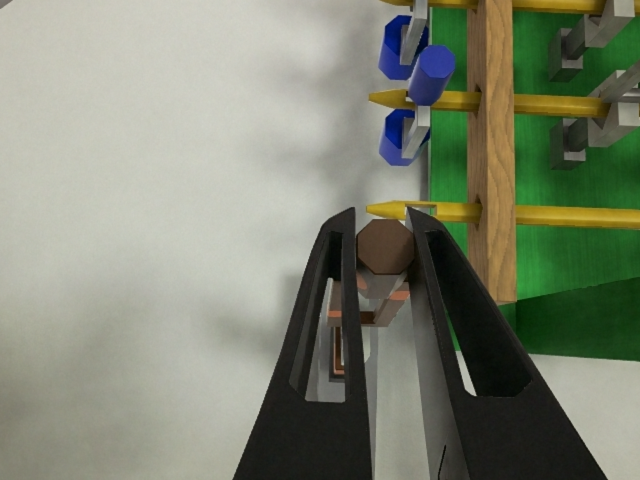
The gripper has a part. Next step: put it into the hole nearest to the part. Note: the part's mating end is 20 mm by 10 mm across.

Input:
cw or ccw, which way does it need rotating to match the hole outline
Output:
cw
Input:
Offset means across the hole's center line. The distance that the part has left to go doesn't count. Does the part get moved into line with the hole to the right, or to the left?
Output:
right
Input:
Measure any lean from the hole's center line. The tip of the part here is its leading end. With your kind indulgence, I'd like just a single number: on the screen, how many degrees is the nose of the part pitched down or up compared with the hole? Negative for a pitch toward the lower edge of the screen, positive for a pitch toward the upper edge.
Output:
-10°
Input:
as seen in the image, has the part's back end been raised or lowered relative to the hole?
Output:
it's been raised.
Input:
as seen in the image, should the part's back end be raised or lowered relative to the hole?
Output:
it should be lowered.
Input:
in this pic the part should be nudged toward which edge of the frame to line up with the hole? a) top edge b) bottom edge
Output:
b
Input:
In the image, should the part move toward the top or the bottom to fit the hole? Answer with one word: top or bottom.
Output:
bottom
